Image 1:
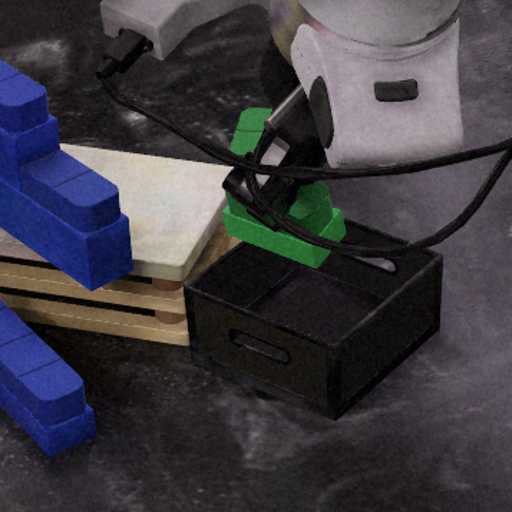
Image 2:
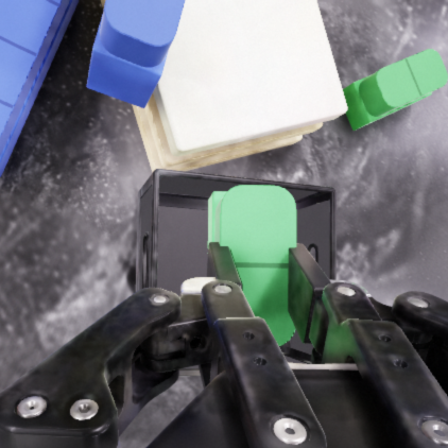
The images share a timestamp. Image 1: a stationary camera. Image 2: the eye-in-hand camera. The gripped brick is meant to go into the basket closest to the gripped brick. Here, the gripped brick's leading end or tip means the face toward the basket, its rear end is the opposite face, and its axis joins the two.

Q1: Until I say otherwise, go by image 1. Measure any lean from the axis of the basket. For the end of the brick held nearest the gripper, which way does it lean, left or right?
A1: left

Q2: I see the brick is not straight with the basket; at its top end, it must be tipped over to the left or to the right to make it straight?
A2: It must be tipped to the right.

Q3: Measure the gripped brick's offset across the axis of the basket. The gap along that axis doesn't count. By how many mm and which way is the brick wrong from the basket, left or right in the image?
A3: 15 mm left

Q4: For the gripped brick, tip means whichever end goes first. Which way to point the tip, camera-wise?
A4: Toward the camera.

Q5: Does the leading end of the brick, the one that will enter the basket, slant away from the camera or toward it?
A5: away

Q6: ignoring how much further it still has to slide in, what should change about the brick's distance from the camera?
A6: make it farther

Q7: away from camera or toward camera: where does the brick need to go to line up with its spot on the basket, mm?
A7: away from camera, 15 mm
